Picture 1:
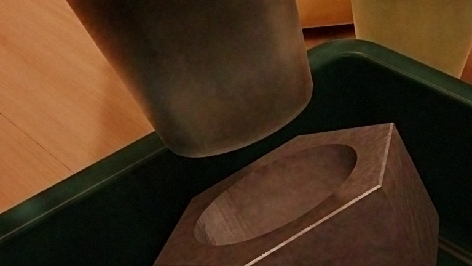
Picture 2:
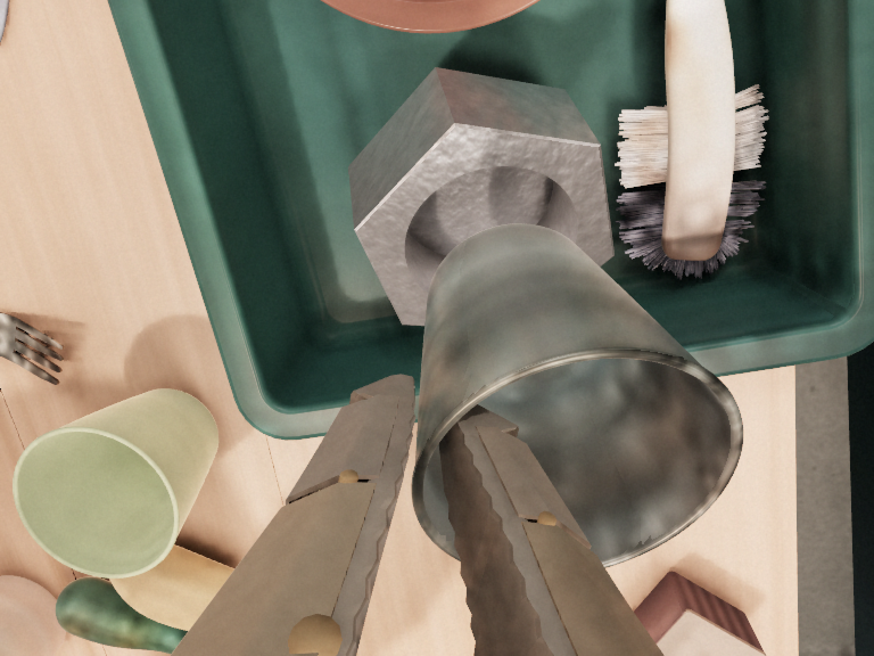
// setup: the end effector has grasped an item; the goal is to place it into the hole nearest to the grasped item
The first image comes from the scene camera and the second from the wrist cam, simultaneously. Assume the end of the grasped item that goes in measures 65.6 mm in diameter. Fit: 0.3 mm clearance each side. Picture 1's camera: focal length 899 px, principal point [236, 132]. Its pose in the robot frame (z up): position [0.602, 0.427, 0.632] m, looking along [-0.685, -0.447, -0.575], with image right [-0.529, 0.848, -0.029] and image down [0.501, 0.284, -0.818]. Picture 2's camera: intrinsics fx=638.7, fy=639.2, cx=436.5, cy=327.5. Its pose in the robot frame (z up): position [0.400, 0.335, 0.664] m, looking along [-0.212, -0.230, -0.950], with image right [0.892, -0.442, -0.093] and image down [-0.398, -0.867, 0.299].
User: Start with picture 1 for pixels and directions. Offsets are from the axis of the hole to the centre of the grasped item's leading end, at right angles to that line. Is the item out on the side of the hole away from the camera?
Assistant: No
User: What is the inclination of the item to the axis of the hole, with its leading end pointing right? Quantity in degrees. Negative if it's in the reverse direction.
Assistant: -5
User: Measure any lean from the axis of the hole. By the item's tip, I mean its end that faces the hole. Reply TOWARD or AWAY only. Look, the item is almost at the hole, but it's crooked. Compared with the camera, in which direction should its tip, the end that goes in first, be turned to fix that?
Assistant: TOWARD
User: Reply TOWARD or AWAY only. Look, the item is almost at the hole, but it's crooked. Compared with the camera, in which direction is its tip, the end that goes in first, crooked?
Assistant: AWAY
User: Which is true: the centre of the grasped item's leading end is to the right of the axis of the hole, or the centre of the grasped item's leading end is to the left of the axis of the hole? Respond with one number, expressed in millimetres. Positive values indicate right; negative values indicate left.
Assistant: 2.0
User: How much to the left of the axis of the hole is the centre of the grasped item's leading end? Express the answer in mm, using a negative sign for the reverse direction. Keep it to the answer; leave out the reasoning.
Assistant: -2.0
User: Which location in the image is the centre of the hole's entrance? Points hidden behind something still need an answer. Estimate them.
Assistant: [274, 192]
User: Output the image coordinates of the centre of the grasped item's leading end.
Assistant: [240, 117]
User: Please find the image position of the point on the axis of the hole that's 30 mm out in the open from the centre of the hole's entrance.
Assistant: [236, 122]
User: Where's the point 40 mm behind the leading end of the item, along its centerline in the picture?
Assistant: [197, 16]
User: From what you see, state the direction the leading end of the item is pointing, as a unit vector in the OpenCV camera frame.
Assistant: [0.37, 0.85, 0.39]
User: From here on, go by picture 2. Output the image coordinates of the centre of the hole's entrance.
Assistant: [492, 244]
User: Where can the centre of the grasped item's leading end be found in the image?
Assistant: [508, 294]
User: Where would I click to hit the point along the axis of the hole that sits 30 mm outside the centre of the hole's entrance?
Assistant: [510, 297]
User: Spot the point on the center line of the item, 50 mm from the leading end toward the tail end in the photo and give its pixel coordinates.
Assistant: [545, 394]
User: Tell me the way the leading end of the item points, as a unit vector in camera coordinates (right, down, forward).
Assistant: [-0.11, -0.59, 0.80]
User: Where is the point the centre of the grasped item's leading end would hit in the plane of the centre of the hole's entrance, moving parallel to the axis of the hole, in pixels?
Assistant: [489, 238]
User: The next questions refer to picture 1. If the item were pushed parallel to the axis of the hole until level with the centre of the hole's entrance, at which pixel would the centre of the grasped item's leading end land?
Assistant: [280, 191]
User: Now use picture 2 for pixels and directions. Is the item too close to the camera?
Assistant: Yes.
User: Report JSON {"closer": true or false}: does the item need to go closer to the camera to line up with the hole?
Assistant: {"closer": false}
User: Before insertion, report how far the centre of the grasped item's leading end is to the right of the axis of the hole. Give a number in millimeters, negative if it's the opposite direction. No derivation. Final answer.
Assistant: 0.0
